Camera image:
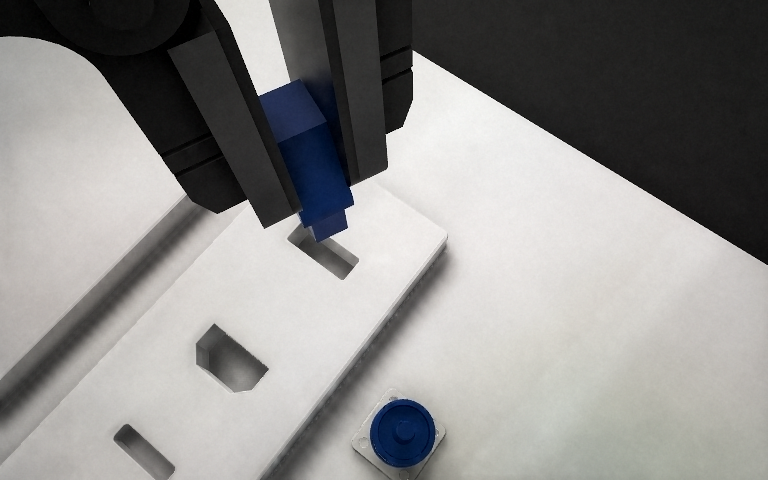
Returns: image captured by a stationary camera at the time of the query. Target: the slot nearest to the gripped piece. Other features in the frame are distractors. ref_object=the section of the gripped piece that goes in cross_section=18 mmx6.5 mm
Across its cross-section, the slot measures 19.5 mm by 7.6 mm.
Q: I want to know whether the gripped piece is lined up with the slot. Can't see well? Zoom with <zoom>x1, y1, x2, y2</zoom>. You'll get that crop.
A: <zoom>160, 60, 510, 410</zoom>
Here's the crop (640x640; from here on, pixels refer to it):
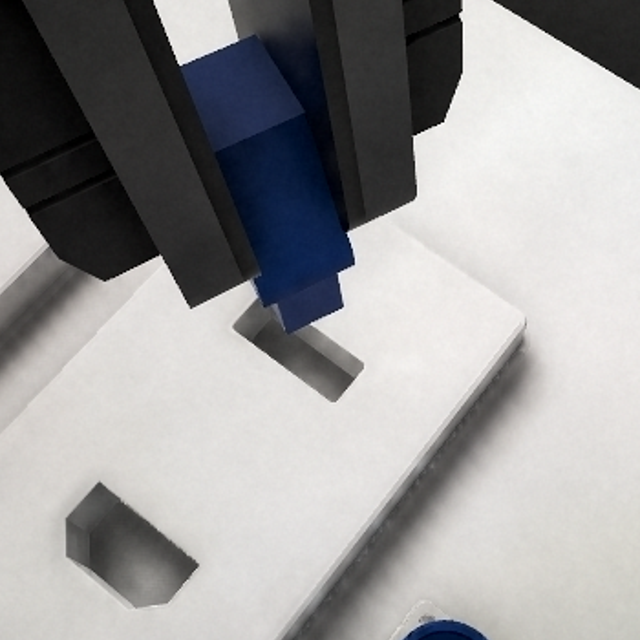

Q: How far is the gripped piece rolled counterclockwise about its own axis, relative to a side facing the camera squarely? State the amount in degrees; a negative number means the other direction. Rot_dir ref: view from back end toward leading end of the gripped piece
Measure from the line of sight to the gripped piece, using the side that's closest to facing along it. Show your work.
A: Across its leading end, its midline runs from (250, 266) to (306, 240)
Square to the camera, that would run from (248, 262) to (308, 245)
So it's rolled about 11° counterclockwise
Final answer: 11

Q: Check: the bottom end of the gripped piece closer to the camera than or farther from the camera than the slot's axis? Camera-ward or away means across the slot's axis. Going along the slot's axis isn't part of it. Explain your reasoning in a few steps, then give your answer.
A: Leading end at (278, 253), slot at (298, 346)
Gap along the axis ≈ 42.2 mm
Pushed straight in, it lands at (310, 383)
Its miss has a component of 38.9 px closer to the camera
Scale that way ≈ 6.43 px/mm
Offset = 38.9 / 6.43 = 6.0 mm
Final answer: closer

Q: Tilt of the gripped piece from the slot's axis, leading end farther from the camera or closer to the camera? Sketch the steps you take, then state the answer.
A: If it were straight, the gripped piece would be seen about 27° from end-on
It's seen about 31° from end-on
Its back end leans 31 - 27 = 4° farther from the camera, so its leading end points closer to the camera
Final answer: closer

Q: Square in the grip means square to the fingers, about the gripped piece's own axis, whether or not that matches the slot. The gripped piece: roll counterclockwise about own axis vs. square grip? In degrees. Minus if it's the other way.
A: -1

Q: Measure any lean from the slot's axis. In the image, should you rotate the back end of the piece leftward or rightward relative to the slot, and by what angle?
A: Rightward, 2°

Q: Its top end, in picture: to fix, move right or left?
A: right

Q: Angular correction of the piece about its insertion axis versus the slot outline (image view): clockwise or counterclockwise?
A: counterclockwise

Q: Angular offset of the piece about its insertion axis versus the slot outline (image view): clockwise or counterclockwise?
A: clockwise

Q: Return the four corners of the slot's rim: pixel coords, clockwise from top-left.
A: (264, 290), (366, 365), (334, 404), (230, 327)

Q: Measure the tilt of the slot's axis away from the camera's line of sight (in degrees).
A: 22

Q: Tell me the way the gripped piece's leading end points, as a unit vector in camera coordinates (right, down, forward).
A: [0.03, 0.43, 0.90]

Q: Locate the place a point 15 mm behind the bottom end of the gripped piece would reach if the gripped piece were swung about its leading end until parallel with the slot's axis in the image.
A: (261, 180)
